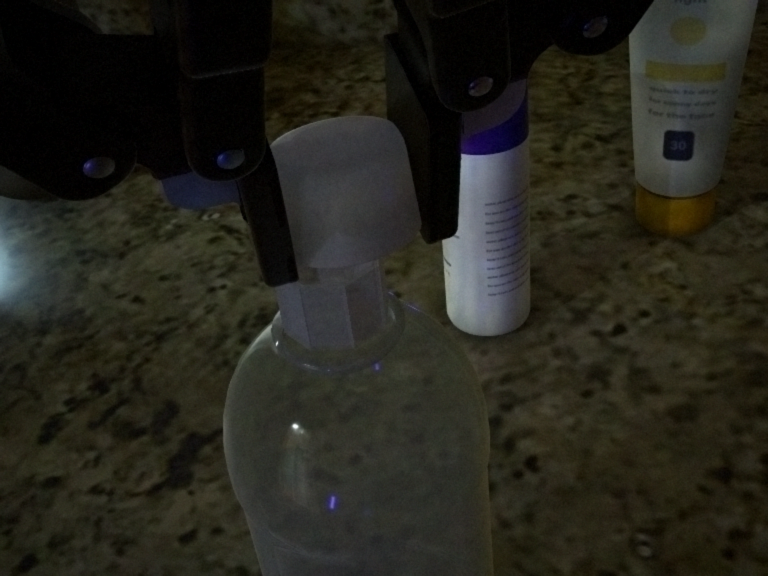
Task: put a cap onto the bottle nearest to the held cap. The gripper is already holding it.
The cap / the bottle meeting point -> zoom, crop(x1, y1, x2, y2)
crop(190, 80, 520, 410)
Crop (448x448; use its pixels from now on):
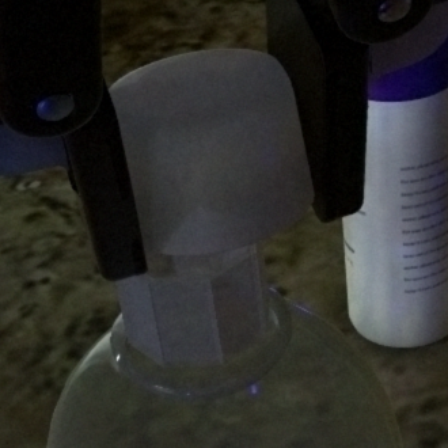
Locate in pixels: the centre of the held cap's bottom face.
(218, 207)
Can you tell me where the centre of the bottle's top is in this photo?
(185, 237)
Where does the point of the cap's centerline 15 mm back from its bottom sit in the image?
(197, 110)
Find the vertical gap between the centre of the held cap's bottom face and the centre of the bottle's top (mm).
5.6 mm
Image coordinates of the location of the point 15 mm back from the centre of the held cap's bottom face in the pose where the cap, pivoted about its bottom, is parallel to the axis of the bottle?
(204, 116)
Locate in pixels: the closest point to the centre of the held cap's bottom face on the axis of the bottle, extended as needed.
(179, 206)
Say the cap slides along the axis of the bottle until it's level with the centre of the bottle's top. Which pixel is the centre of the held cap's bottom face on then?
(223, 239)
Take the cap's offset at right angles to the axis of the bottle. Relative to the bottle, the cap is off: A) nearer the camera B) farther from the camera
A
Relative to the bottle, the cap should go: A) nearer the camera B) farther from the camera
B
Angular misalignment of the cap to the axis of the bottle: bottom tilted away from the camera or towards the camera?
Towards
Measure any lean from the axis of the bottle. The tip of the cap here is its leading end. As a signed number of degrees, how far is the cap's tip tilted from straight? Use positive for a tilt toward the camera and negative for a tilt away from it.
+8°
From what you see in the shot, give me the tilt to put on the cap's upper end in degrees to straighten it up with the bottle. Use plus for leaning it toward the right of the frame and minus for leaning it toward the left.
3°
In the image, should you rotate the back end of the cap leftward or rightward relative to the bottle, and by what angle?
Rightward, 3°
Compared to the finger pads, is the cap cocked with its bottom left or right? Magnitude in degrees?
Left, 1°
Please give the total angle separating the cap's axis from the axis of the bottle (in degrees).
9°
